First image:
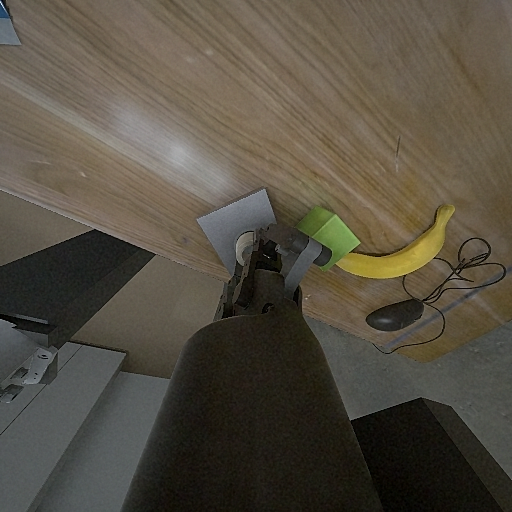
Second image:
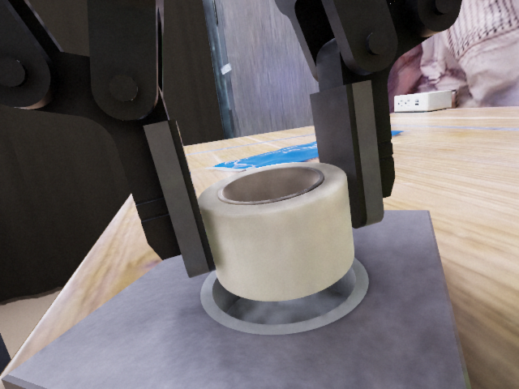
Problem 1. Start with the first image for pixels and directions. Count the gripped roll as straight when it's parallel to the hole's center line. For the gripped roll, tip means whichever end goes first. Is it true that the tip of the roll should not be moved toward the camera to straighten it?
Yes
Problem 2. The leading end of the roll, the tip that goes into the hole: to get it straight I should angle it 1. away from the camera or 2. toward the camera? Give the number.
1
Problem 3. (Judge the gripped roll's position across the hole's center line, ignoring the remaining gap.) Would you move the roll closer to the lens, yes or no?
No
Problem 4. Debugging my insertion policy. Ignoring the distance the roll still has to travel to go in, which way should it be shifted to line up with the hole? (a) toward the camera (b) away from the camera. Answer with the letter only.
b
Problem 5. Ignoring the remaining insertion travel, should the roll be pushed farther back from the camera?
Yes.
